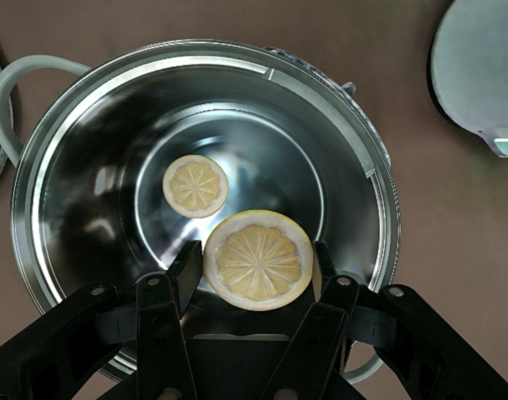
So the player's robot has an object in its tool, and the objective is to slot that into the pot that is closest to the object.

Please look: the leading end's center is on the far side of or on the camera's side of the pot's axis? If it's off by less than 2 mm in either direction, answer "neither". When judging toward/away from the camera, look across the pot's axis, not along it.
Camera's side

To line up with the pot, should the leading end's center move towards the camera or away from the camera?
Away

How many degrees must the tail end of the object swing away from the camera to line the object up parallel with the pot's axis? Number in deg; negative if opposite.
-5

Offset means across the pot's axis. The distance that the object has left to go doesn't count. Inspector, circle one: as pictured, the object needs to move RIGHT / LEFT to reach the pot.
Left

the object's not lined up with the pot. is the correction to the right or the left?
to the left

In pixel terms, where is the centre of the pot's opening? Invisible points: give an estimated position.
(214, 243)

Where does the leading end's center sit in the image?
(259, 260)

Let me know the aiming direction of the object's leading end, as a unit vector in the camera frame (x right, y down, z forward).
[-0.01, -0.31, 0.95]

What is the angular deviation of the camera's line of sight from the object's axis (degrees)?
30°

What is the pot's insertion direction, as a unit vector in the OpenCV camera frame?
[-0.04, -0.23, 0.97]

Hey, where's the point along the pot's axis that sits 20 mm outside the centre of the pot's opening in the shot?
(208, 255)

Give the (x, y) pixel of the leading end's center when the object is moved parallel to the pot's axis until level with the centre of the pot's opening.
(260, 236)
